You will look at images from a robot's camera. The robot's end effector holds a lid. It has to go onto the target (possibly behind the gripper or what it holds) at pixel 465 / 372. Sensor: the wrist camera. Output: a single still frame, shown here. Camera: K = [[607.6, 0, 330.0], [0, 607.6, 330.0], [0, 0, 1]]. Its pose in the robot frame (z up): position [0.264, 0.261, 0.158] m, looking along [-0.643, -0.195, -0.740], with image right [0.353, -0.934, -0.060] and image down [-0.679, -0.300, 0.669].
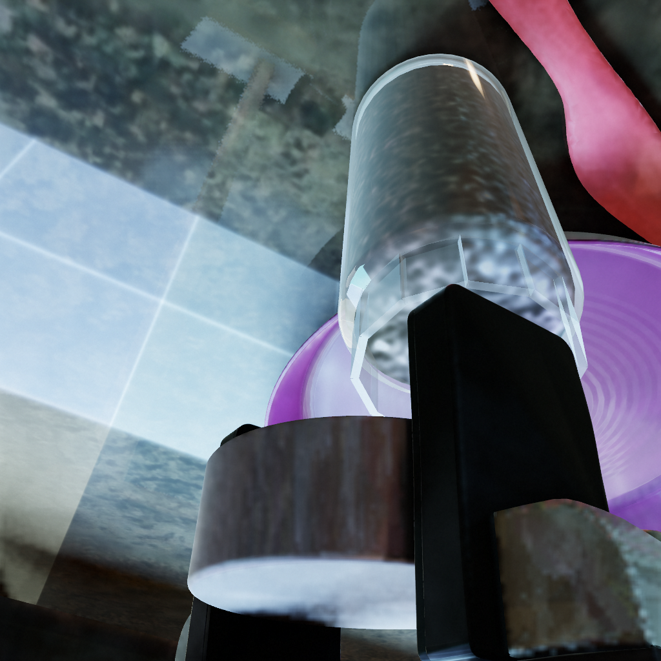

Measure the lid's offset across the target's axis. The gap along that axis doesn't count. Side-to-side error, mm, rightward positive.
-15.5 mm
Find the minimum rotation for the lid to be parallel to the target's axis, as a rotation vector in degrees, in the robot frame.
[-6, 13, 0]
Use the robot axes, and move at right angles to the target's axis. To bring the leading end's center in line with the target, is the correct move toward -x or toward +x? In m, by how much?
0.0061 m +x
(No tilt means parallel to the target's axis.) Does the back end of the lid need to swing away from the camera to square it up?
No
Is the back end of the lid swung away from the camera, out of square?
Yes
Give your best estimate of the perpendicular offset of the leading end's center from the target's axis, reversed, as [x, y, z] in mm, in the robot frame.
[6.1, -14.4, 0.0]
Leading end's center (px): (365, 484)
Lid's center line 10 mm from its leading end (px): (364, 560)
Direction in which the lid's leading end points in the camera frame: [0.04, -0.83, 0.55]
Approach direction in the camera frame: [0.06, -0.67, 0.74]
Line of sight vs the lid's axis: 70.4°
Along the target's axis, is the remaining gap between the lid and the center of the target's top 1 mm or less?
No
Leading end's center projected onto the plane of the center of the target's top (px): (367, 371)
